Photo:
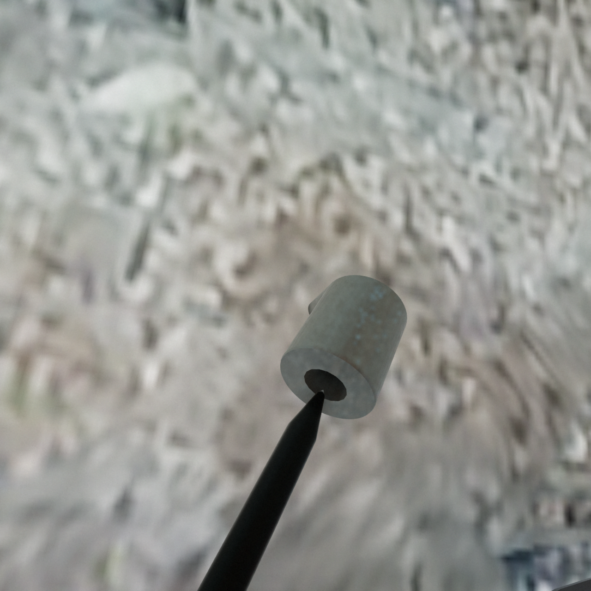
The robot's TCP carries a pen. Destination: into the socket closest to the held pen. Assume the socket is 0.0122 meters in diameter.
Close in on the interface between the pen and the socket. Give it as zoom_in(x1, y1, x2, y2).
zoom_in(210, 350, 380, 520)
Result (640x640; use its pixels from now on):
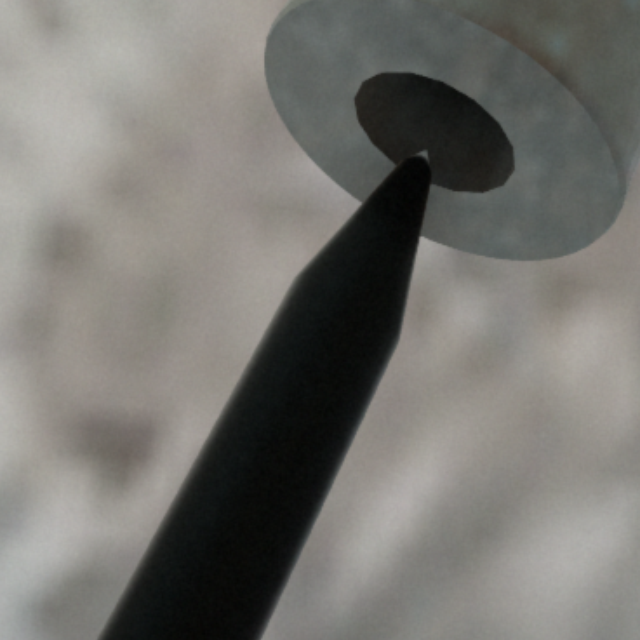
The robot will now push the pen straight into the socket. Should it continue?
No. Swing the pen's tail end 3.5 degrees further from the camera, pivoting on its leading end. Then guide it straight in.
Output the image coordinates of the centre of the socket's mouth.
[433, 133]
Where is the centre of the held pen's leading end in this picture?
[426, 149]
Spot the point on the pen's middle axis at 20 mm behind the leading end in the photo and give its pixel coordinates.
[301, 397]
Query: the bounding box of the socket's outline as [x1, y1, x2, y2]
[354, 72, 514, 192]
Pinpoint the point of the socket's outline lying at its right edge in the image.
[511, 177]
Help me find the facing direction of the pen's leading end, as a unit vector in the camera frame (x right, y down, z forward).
[0.42, -0.56, 0.71]
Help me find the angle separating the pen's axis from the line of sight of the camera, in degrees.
53.8
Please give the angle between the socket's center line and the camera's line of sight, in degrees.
56.7
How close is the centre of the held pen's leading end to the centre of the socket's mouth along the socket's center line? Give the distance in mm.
2.4 mm
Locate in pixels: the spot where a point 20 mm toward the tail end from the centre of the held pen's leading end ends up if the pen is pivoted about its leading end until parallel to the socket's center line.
[294, 403]
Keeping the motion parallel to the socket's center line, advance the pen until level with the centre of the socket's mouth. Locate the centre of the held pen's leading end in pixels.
[440, 123]
